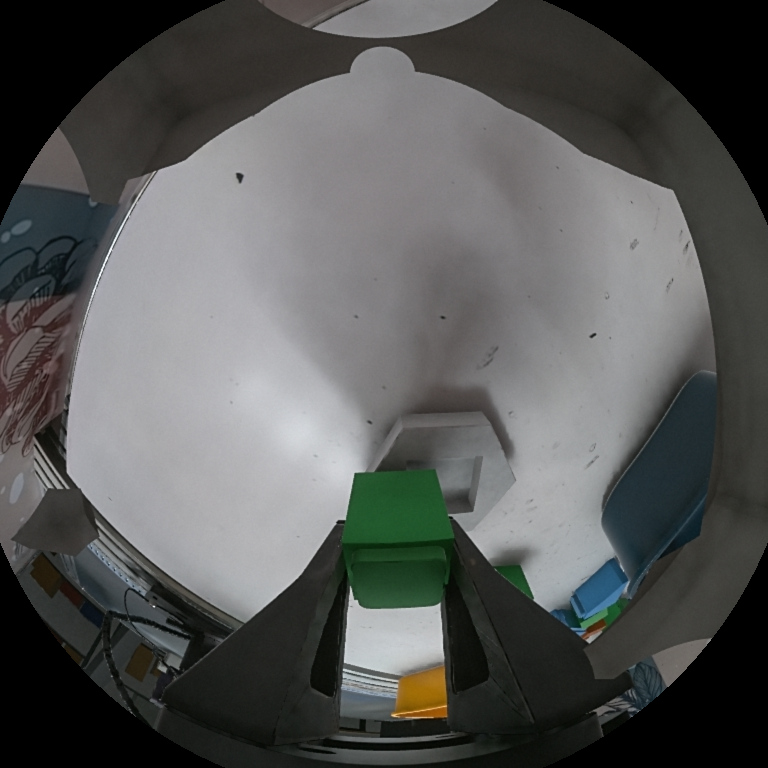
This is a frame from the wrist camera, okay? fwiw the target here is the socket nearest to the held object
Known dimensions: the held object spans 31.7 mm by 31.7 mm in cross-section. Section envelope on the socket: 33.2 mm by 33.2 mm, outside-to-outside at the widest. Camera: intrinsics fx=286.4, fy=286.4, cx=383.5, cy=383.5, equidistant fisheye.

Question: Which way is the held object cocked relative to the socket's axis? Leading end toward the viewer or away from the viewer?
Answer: Away
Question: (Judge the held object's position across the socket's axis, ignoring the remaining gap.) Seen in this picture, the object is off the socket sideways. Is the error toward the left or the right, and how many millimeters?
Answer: Toward the left, 20.7 mm
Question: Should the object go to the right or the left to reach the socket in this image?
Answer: The right
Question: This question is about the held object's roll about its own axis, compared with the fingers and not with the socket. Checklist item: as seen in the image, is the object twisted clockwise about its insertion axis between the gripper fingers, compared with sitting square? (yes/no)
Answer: No
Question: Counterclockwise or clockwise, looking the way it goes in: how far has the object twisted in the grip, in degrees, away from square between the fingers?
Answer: counterclockwise, 2 degrees
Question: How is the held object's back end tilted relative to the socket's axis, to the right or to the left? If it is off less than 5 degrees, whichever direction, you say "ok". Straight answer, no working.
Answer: ok
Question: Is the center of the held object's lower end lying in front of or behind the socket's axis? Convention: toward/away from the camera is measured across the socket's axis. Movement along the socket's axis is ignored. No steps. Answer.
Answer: In front
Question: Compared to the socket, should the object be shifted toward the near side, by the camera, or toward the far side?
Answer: Toward the far side, 4.7 mm.
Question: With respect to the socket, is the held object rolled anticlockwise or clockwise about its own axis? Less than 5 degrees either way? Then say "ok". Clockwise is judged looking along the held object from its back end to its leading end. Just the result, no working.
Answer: ok
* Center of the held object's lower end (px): x=396, y=502
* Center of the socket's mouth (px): x=442, y=489
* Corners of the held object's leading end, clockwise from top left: x=354, y=472, x=435, y=468, x=433, y=527, x=361, y=530
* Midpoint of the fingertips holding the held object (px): x=396, y=533
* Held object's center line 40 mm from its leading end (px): x=399, y=579
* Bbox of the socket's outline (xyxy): [405, 455, 483, 517]
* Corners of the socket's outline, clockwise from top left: x=406, y=460, x=483, y=455, x=473, y=512, x=405, y=517
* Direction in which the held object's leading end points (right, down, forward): [0.01, -0.26, 0.97]
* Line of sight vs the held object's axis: 39 degrees
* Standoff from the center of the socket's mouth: 9.1 mm
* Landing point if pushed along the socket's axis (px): x=395, y=489
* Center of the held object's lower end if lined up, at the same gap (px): x=446, y=502
